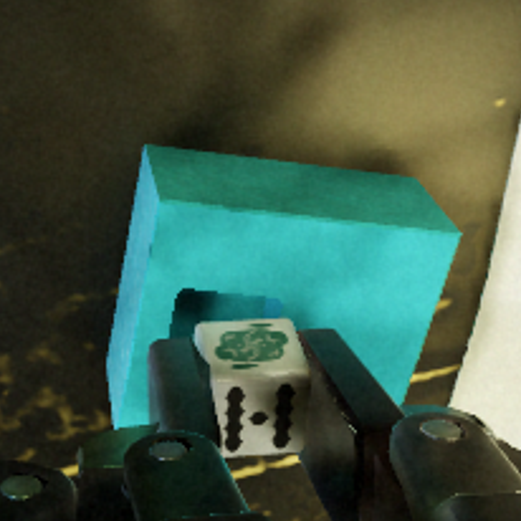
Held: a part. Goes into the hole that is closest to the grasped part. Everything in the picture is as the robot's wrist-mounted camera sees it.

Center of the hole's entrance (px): [220, 340]
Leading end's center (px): [240, 357]
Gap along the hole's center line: 3.0 mm
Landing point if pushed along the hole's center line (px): [237, 348]
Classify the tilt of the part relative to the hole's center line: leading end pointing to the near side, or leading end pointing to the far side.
Near side
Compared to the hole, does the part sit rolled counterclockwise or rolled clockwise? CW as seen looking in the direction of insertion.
Counterclockwise
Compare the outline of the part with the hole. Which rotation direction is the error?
Counterclockwise
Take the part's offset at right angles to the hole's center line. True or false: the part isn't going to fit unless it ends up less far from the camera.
True
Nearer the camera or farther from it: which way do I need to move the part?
Nearer the camera.
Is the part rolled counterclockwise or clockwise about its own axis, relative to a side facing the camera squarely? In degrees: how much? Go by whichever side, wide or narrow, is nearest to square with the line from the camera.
18.0 degrees clockwise
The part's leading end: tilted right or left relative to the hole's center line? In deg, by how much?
0.1 degrees left
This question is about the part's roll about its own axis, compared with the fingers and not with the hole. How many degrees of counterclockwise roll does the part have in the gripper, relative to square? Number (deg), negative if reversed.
-1.0
